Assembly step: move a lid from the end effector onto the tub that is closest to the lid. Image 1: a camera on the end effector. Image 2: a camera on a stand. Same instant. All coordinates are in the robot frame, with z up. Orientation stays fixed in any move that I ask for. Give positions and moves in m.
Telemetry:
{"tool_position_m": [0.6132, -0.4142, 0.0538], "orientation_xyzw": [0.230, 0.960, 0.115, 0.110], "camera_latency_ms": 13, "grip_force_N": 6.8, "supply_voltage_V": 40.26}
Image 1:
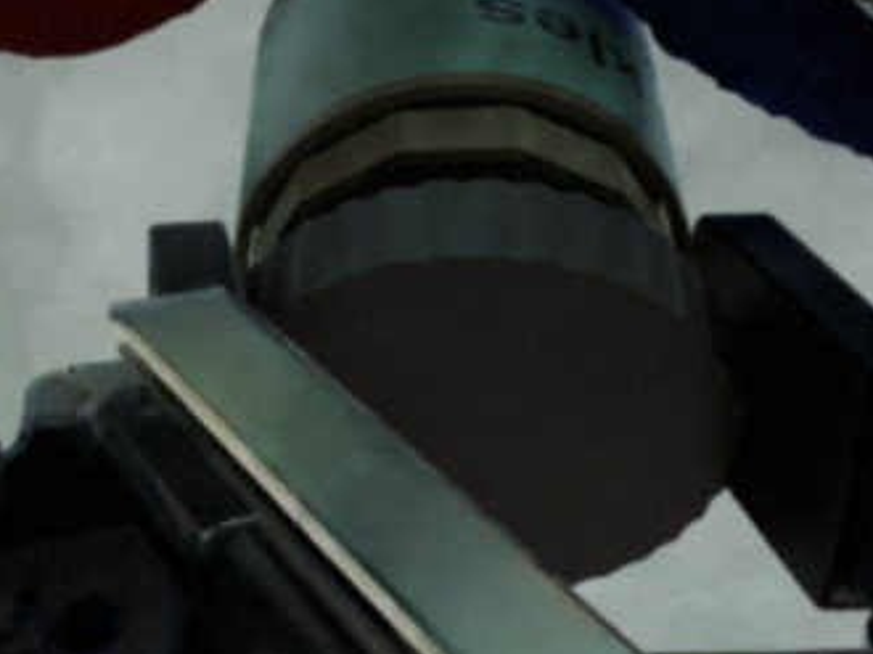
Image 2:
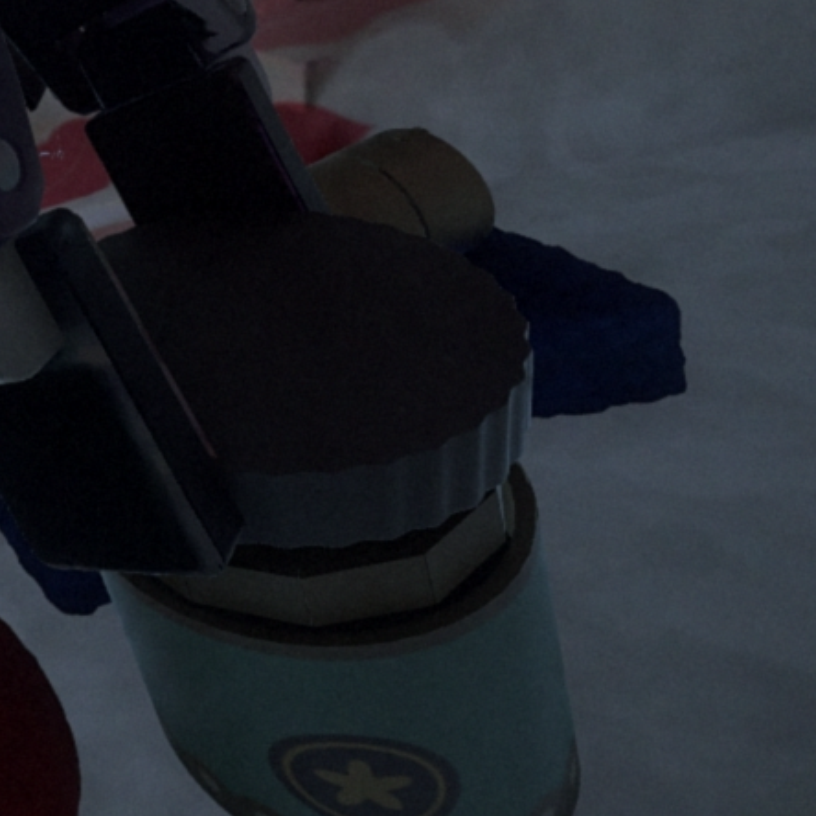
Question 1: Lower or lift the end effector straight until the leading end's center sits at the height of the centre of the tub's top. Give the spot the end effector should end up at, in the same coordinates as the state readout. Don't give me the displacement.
[0.6132, -0.4142, 0.0461]
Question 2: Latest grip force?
6.8 N
